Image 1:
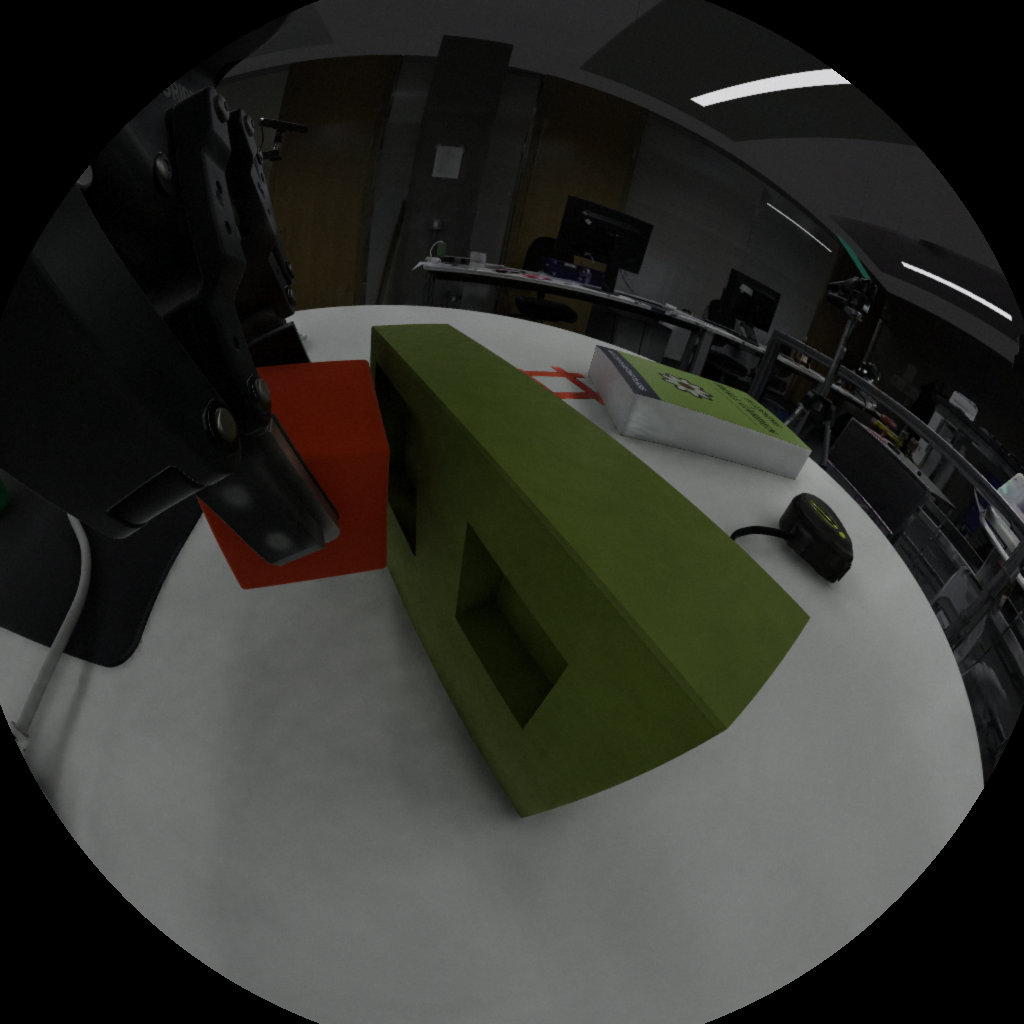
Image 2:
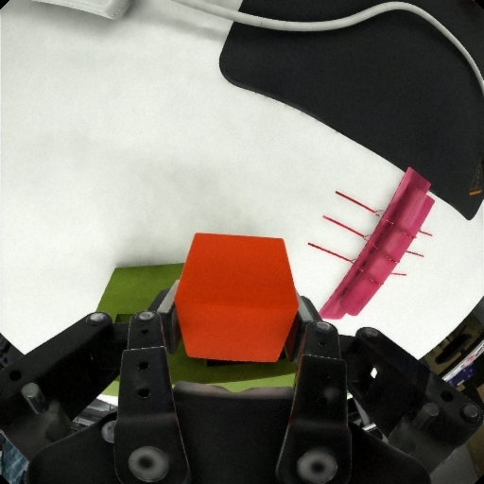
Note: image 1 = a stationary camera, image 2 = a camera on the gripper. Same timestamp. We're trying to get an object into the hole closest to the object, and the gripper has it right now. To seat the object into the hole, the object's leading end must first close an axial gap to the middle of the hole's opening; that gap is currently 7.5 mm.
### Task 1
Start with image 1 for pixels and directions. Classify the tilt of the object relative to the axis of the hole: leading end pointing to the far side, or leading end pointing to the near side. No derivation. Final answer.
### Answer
near side
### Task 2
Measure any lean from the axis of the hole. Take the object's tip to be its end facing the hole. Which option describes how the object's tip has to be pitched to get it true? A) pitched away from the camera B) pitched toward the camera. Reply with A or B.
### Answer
A
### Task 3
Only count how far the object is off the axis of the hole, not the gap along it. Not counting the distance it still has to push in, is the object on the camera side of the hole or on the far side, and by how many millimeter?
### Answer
On the camera side, 6 mm.
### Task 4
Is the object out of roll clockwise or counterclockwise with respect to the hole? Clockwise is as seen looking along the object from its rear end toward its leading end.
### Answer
clockwise
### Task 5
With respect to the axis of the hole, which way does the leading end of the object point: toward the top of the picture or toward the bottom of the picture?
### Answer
down
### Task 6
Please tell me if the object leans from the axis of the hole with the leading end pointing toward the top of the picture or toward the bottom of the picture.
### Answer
down
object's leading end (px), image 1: (375, 461)
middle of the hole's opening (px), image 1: (392, 455)
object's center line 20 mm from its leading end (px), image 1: (313, 468)
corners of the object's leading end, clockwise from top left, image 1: (369, 357), (391, 447), (388, 570), (365, 470)
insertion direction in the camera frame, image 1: [0.84, -0.21, 0.49]
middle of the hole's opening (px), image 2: (243, 328)
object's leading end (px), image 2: (233, 325)
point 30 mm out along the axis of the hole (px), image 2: (241, 296)
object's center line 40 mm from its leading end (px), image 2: (237, 278)
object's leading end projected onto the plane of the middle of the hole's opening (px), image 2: (234, 332)
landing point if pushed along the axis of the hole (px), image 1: (397, 457)
